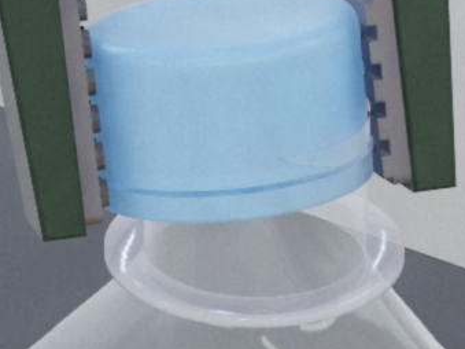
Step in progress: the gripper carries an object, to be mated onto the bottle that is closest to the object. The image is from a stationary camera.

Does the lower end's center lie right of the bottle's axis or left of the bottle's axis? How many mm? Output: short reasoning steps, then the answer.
Lower end at (234, 182), bottle at (254, 242)
Gap along the axis ≈ 7.3 mm
Pushed straight on, it lands at (233, 239)
Its miss has a component of 21.6 px left
Scale that way ≈ 8.96 px/mm
Offset = 21.6 / 8.96 = 2.4 mm
Answer: 2.4 mm left
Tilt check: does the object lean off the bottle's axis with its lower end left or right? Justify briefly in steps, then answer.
Lower end at (234, 182)
10 mm back along its center line: (225, 95)
If it were straight, that would be at (235, 102)
The difference has a component of 10.0 px left
At about 9.08 px/mm, that's 10.0 / 9.08 = 1.1 mm
Its tail end leans asin(1.1 / 10) = 6° that way, so its lower end points right
Answer: right
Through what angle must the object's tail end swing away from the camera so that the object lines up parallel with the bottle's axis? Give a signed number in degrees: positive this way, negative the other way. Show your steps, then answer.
If it were straight, the object would be seen about 62° from end-on
It's seen about 74° from end-on
Its tail end leans 74 - 62 = 12° away from the camera, so its lower end points towards the camera
Answer: -12
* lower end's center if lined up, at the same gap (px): (255, 185)
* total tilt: 13 deg
